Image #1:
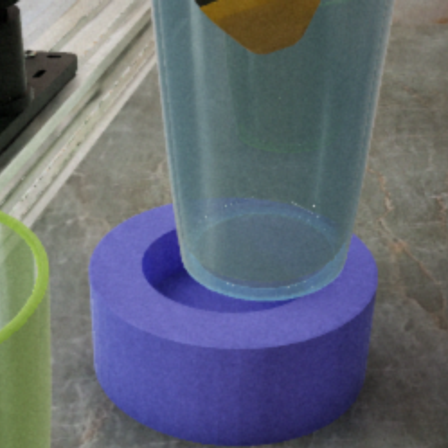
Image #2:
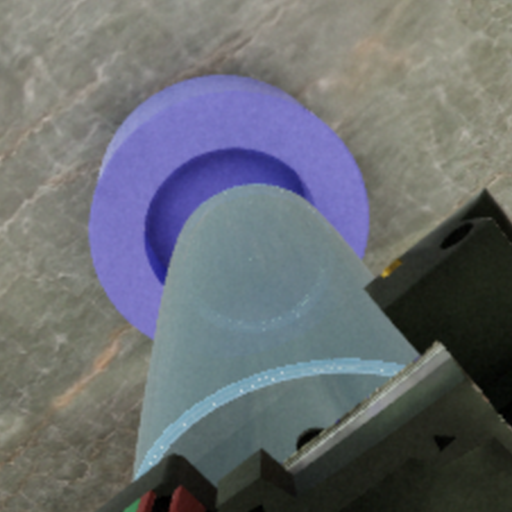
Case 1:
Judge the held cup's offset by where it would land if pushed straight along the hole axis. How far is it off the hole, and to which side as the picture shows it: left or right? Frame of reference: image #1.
12.7 mm to the right
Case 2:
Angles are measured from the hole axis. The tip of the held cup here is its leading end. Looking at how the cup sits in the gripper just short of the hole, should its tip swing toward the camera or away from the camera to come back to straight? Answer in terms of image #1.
Its tip should swing 3° toward the camera.
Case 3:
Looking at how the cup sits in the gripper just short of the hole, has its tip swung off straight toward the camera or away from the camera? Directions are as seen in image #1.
Its tip has swung 3° away from the camera.
